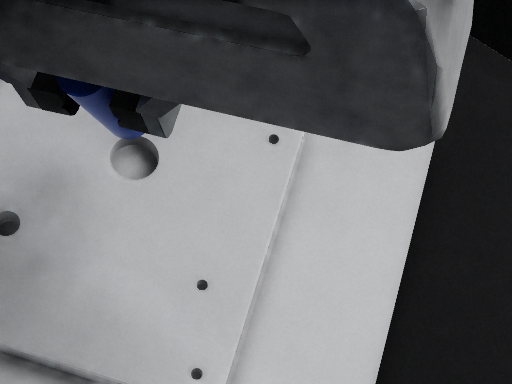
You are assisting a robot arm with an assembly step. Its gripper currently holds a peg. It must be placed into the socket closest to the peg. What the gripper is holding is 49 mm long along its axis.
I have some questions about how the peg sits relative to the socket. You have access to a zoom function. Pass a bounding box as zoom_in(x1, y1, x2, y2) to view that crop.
zoom_in(0, 40, 240, 280)
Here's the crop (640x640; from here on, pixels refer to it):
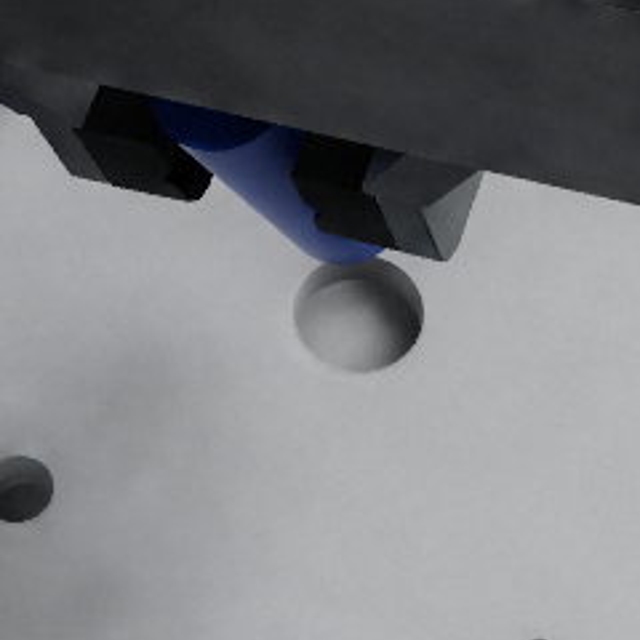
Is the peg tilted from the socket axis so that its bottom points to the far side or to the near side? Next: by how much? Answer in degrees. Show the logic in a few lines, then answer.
Bottom at (347, 201)
30 mm back along its center line: (272, 129)
If it were straight, that would be at (344, 74)
The difference has a component of 47.1 px to the near side
At about 7.92 px/mm, that's 47.1 / 7.92 = 5.9 mm
Its back end leans asin(5.9 / 30) = 11° that way, so its bottom points to the far side
Answer: far side, 11°
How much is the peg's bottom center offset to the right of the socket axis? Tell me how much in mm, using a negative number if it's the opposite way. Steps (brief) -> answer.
Bottom at (347, 201), socket at (357, 312)
Gap along the axis ≈ 33.8 mm
Pushed straight in, it lands at (349, 322)
Its miss has a component of 8.5 px left
Scale that way ≈ 7.61 px/mm
Offset = 8.5 / 7.61 = 1.1 mm
Answer: -1.1
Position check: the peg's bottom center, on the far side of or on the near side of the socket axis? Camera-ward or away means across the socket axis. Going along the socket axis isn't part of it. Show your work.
Bottom at (347, 201), socket at (357, 312)
Gap along the axis ≈ 33.8 mm
Pushed straight in, it lands at (349, 322)
Its miss has a component of 9.1 px to the near side
Scale that way ≈ 6.83 px/mm
Offset = 9.1 / 6.83 = 1.3 mm
Answer: near side
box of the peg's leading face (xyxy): [282, 138, 411, 266]
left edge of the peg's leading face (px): (282, 207)
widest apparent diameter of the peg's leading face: 133 px
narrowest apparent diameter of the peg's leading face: 124 px
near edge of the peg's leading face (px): (351, 265)
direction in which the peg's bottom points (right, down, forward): [0.15, 0.19, 0.97]
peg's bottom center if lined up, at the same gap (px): (356, 192)
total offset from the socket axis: 1.7 mm
